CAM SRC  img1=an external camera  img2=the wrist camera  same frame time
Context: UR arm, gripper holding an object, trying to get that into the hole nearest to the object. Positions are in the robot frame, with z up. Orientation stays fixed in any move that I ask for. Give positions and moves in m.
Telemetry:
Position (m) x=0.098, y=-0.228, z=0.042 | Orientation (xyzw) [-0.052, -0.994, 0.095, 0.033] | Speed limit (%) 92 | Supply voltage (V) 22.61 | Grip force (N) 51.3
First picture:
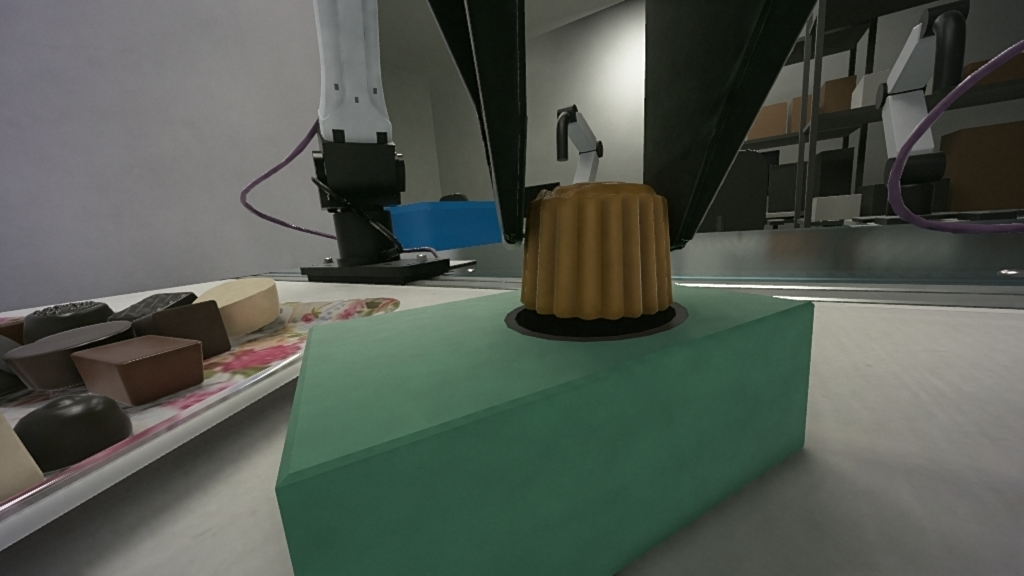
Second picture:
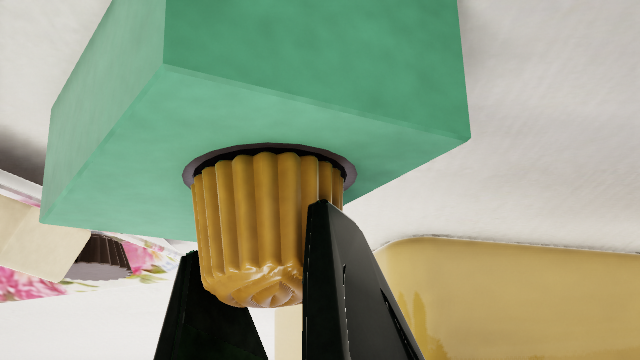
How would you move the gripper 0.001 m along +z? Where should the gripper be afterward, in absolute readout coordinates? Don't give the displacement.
x=0.098, y=-0.228, z=0.043
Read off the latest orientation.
[-0.052, -0.994, 0.095, 0.033]
